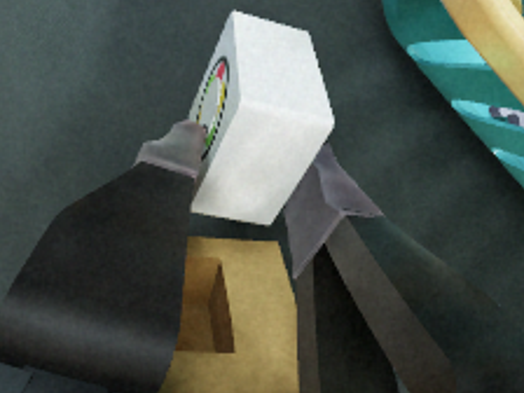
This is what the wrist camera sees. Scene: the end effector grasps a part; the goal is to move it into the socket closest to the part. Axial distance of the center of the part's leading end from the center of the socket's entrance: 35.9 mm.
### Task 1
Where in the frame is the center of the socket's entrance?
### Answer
(188, 299)
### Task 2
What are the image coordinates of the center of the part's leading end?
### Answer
(225, 167)
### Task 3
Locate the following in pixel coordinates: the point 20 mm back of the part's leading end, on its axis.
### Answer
(252, 115)
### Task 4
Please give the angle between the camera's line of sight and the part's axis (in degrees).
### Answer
47°
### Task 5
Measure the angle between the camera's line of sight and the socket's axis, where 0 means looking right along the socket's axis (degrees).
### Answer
44°
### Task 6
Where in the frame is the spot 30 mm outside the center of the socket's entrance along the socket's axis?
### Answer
(206, 219)
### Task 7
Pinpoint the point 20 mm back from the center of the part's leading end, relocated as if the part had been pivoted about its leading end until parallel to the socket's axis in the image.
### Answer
(240, 102)
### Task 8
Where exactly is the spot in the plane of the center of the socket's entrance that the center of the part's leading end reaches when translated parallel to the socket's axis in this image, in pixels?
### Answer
(203, 263)
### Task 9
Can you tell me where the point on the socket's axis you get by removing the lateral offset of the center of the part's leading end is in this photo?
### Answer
(210, 201)
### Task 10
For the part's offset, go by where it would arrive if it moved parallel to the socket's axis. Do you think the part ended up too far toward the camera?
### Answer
No
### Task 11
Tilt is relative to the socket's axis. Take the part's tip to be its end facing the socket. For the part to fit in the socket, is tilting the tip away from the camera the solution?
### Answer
No
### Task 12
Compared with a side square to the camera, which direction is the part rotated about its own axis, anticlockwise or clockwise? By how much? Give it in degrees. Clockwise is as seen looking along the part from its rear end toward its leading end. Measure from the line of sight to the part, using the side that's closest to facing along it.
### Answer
anticlockwise, 21°
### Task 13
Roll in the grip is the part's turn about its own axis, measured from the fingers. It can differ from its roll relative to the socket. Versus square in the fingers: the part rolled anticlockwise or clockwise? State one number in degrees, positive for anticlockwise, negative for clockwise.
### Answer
+5
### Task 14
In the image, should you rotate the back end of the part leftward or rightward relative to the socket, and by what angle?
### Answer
Leftward, 10°
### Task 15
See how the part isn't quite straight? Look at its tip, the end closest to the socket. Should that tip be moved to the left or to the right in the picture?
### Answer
Right
